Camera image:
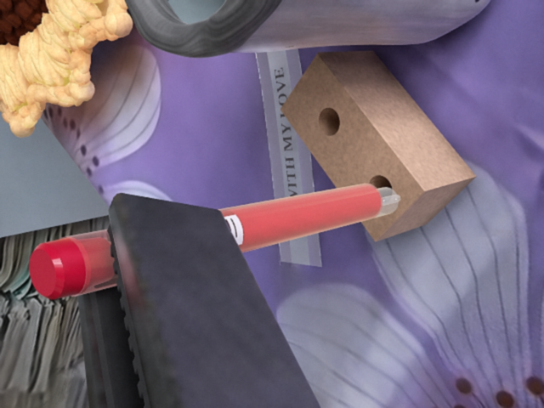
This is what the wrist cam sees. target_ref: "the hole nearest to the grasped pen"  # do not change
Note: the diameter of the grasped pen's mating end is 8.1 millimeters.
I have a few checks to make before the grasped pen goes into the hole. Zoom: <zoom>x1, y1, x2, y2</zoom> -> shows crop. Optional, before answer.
<zoom>330, 130, 470, 270</zoom>
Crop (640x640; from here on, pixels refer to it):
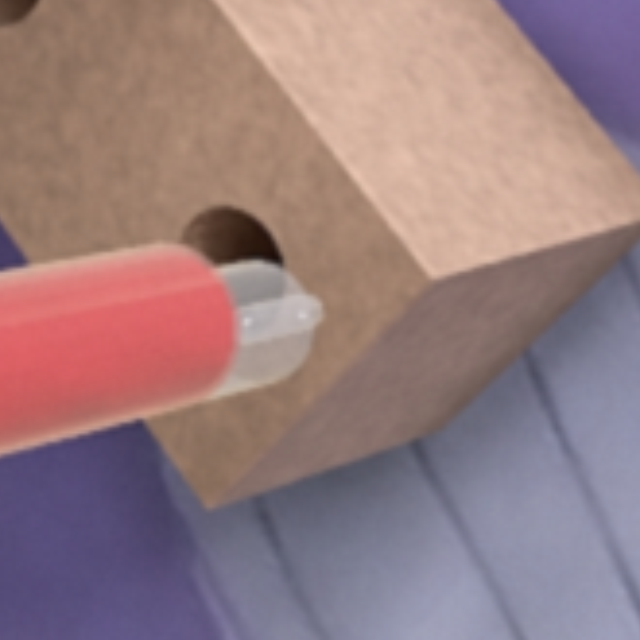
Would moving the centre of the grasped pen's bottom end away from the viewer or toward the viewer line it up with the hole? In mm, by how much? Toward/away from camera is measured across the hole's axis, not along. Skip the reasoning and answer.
8 mm away
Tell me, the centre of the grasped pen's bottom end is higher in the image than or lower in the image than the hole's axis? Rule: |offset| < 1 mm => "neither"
Lower
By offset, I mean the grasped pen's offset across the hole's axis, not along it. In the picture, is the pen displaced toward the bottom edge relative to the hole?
Yes
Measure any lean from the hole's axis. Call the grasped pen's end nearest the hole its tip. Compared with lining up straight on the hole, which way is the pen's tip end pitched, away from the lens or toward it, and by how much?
Away from the lens, 8°
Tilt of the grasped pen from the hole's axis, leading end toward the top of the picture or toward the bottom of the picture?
Down
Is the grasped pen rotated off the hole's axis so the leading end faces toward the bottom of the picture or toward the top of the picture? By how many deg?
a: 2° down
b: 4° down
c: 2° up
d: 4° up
a
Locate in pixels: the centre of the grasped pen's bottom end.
(313,309)
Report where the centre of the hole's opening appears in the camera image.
(229,273)
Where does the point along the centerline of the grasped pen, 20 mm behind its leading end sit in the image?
(158,344)
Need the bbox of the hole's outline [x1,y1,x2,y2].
[175, 207, 285, 340]
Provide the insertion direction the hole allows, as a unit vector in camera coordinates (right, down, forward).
[0.72, -0.17, 0.67]
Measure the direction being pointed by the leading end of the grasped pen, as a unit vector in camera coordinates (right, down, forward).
[0.63, -0.12, 0.77]
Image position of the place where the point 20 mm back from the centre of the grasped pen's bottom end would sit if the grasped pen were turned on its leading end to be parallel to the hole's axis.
(125,362)
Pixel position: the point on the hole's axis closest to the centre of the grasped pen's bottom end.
(207,279)
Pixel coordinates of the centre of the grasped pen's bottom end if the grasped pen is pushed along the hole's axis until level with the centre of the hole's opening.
(335,303)
